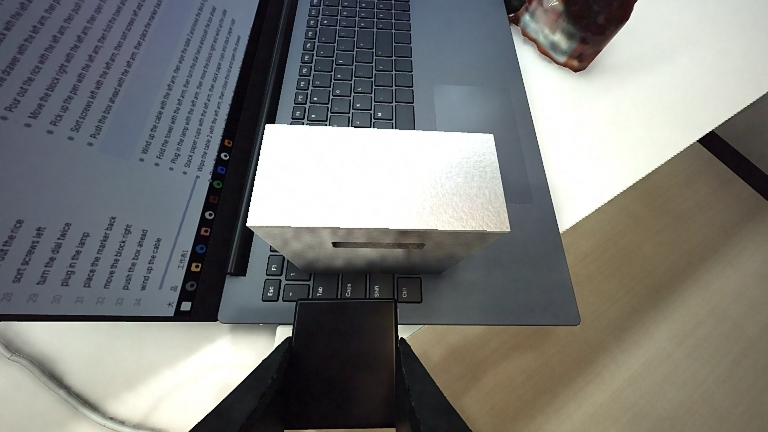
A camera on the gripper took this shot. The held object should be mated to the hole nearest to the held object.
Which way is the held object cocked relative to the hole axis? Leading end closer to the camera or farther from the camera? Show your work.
If it were straight, the held object would be seen about 86° from end-on
It's seen about 83° from end-on
Its rear end leans 86 - 83 = 3° closer to the camera, so its leading end points farther from the camera
=> Farther
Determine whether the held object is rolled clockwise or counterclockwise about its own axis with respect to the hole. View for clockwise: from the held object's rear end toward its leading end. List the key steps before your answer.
Across its leading end, its midline runs from (298,299) to (396,298)
Matched to the hole, that would run from (297,298) to (396,299)
So it's rolled about 2° counterclockwise
=> Counterclockwise
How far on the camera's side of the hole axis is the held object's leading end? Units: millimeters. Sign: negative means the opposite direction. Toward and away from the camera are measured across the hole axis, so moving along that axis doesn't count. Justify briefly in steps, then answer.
Leading end at (347,298), hole at (378,245)
Gap along the axis ≈ 21.6 mm
Pushed straight in, it lands at (350,244)
Its miss has a component of 0.3 px closer to the camera
Scale that way ≈ 0.62 px/mm
Offset = 0.3 / 0.62 = 0.5 mm
=> 0.5
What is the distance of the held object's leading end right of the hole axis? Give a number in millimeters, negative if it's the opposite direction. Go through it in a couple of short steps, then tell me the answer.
Leading end at (347,298), hole at (378,245)
Gap along the axis ≈ 21.6 mm
Pushed straight in, it lands at (350,244)
Its miss has a component of 28.5 px left
Scale that way ≈ 2.39 px/mm
Offset = 28.5 / 2.39 = 11.9 mm
=> -11.9
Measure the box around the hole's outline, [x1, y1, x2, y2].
[330, 241, 426, 249]
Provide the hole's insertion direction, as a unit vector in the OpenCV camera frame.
[0.00, -0.93, 0.36]
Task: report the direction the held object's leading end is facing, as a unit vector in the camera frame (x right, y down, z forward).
[-0.01, -0.91, 0.41]
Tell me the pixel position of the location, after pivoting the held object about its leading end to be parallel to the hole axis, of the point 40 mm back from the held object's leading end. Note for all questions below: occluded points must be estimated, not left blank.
(342,424)
